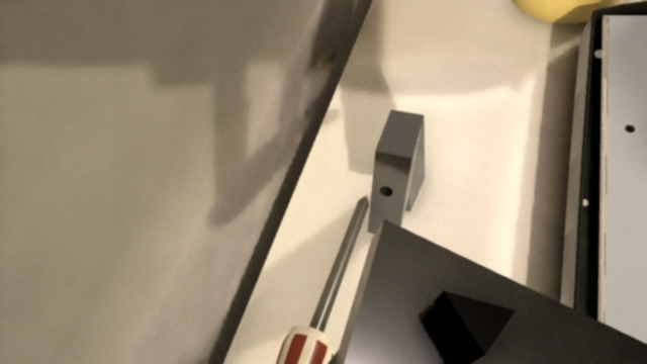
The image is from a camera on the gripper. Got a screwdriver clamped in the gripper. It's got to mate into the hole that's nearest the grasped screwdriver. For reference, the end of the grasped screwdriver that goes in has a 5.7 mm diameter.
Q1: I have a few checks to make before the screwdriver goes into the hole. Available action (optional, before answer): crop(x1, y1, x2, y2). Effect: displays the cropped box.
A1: crop(310, 160, 420, 270)
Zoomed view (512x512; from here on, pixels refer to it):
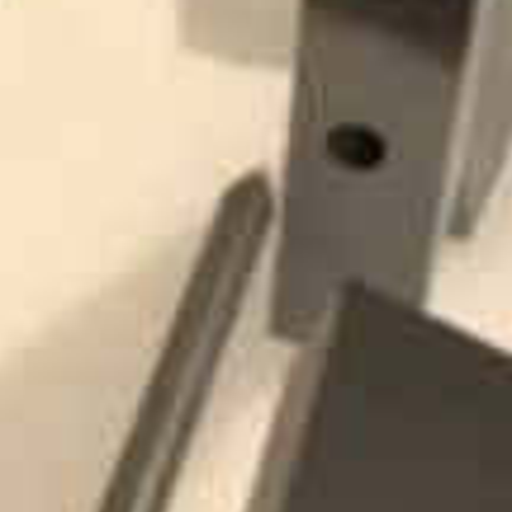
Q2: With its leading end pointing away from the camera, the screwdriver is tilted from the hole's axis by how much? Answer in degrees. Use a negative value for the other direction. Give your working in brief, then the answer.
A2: Leading end at [264, 161]
30 mm back along its center line: [184, 367]
If it were straight, that would be at [187, 372]
The difference has a component of 4.2 px towards the camera
At about 6.74 px/mm, that's 4.2 / 6.74 = 0.6 mm
Its rear end leans asin(0.6 / 30) = 1° that way, so its leading end points away from the camera
Answer: 1
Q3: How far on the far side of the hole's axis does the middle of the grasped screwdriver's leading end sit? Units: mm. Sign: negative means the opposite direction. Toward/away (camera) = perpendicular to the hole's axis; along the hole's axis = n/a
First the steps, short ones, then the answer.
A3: Leading end at [264, 161], hole at [355, 147]
Gap along the axis ≈ 2.0 mm
Pushed straight in, it lands at [269, 148]
Its miss has a component of 28.6 px away from the camera
Scale that way ≈ 6.92 px/mm
Offset = 28.6 / 6.92 = 4.1 mm
Answer: 4.1
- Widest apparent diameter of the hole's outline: 63 px
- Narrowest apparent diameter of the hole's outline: 44 px
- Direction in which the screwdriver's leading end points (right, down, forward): [0.32, -0.62, 0.72]
